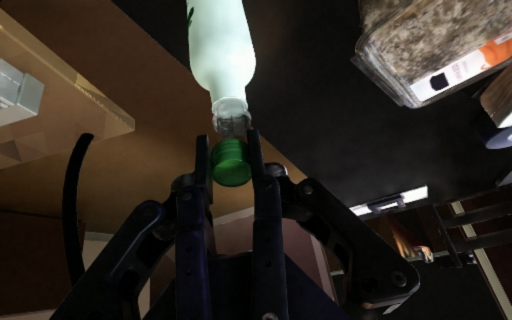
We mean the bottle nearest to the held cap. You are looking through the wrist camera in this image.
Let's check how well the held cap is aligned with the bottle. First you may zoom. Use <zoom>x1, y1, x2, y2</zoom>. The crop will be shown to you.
<zoom>180, 120, 280, 220</zoom>
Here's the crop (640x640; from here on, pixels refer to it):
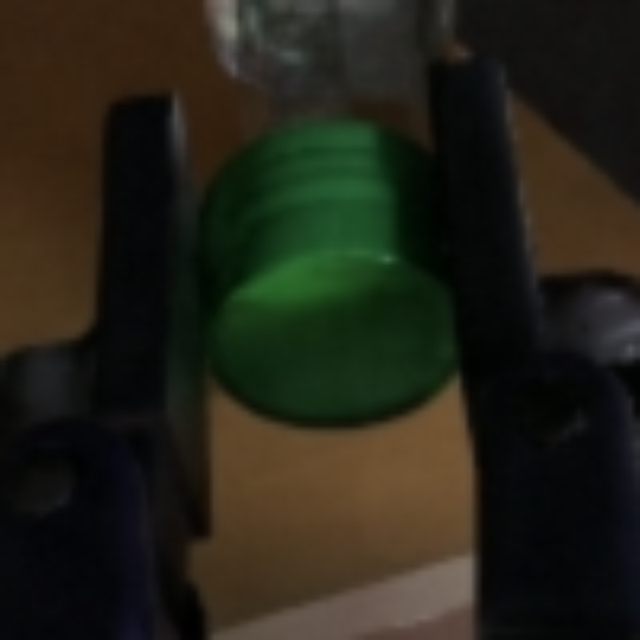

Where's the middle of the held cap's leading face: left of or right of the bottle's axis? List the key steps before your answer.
Leading end at (330, 213), bottle at (352, 147)
Gap along the axis ≈ 6.9 mm
Pushed straight on, it lands at (322, 151)
Its miss has a component of 30.6 px left
Scale that way ≈ 10.17 px/mm
Offset = 30.6 / 10.17 = 3.0 mm
=> left

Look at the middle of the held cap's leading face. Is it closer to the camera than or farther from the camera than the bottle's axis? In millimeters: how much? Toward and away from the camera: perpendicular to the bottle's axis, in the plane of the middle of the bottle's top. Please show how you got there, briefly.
Leading end at (330, 213), bottle at (352, 147)
Gap along the axis ≈ 6.9 mm
Pushed straight on, it lands at (322, 151)
Its miss has a component of 0.3 px farther from the camera
Scale that way ≈ 5.12 px/mm
Offset = 0.3 / 5.12 = 0.1 mm
=> 0.1 mm farther

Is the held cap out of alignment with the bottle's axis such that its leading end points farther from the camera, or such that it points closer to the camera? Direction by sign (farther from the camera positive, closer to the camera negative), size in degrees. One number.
17

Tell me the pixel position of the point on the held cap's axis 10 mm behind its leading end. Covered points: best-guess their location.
(335, 289)

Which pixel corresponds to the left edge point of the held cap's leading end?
(197, 226)

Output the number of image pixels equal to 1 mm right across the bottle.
10.2

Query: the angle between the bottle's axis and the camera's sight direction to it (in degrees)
60

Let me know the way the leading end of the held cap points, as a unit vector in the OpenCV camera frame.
[-0.10, -0.72, 0.68]
